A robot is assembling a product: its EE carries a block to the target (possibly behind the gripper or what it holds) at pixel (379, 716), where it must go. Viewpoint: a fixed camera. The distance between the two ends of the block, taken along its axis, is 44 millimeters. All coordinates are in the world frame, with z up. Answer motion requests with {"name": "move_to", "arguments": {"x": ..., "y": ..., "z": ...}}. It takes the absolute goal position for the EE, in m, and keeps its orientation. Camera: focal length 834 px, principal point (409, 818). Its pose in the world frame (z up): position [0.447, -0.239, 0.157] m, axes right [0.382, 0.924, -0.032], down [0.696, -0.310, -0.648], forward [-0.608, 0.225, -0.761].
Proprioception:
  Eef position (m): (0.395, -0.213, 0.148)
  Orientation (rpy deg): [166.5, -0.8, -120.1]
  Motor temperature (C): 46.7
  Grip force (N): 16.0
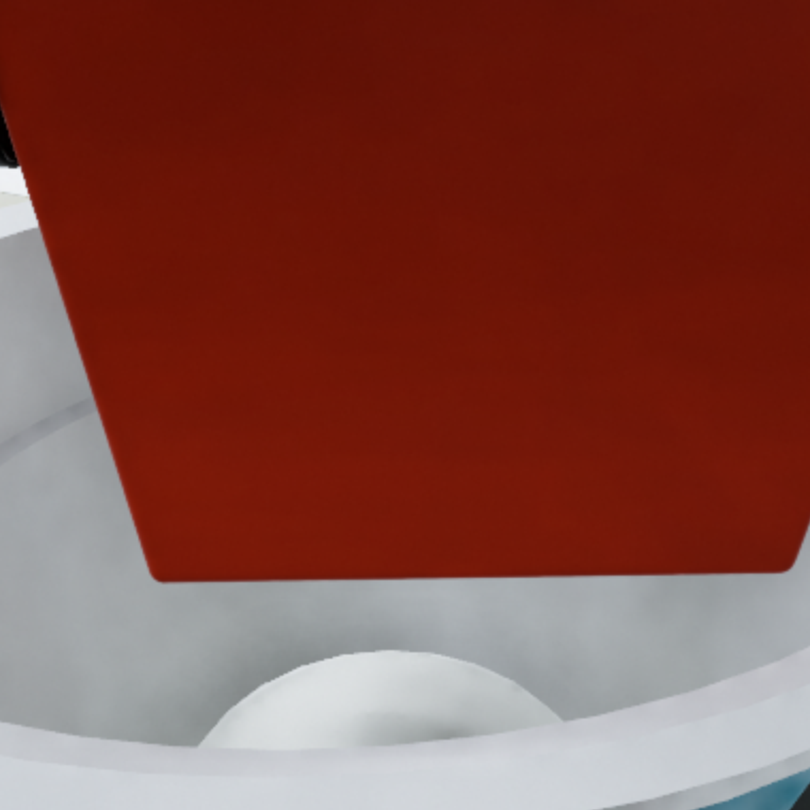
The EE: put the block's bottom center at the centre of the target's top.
{"name": "move_to", "arguments": {"x": 0.393, "y": -0.222, "z": 0.116}}
